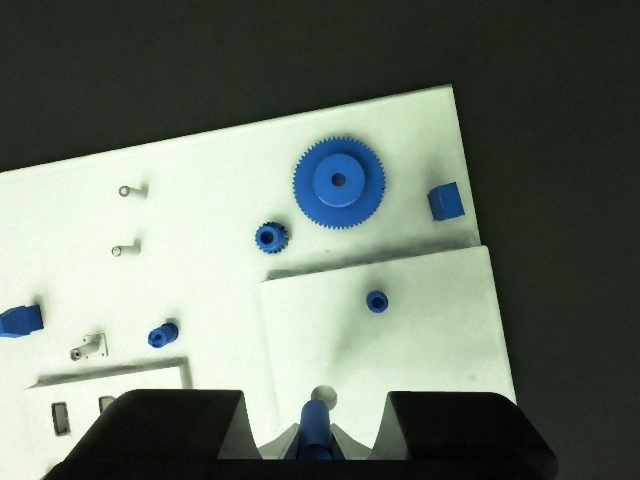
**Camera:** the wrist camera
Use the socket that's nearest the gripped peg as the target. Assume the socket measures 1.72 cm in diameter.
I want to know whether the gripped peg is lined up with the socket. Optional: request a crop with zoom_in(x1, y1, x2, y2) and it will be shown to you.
zoom_in(240, 310, 410, 480)
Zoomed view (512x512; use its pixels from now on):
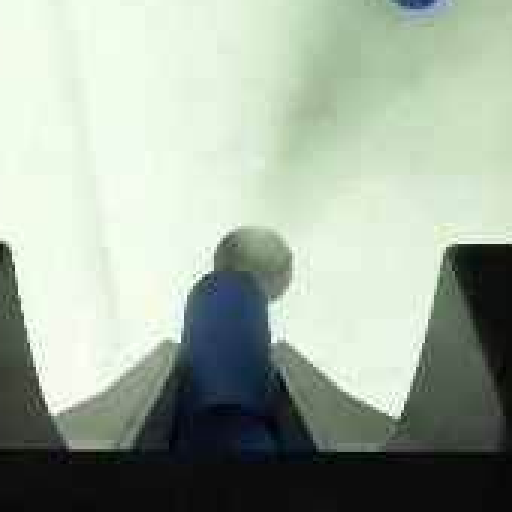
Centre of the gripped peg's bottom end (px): [226, 313]
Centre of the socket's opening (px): [253, 266]
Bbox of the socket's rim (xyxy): [213, 225, 292, 306]
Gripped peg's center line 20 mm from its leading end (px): [225, 364]
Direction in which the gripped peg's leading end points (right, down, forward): [-0.01, 0.17, 0.99]
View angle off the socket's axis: 28°
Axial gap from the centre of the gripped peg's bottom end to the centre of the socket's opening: 27.2 mm
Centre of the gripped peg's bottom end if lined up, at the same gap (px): [245, 343]
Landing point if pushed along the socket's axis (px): [236, 240]
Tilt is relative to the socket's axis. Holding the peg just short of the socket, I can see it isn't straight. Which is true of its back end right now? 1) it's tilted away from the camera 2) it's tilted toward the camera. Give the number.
2
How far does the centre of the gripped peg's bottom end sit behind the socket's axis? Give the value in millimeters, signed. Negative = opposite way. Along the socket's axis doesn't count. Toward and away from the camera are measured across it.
-4.9
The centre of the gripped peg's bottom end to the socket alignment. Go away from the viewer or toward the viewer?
Away
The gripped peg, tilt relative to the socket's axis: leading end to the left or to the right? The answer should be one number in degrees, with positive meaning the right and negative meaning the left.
-3
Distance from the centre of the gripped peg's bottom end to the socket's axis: 6.5 mm
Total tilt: 10°
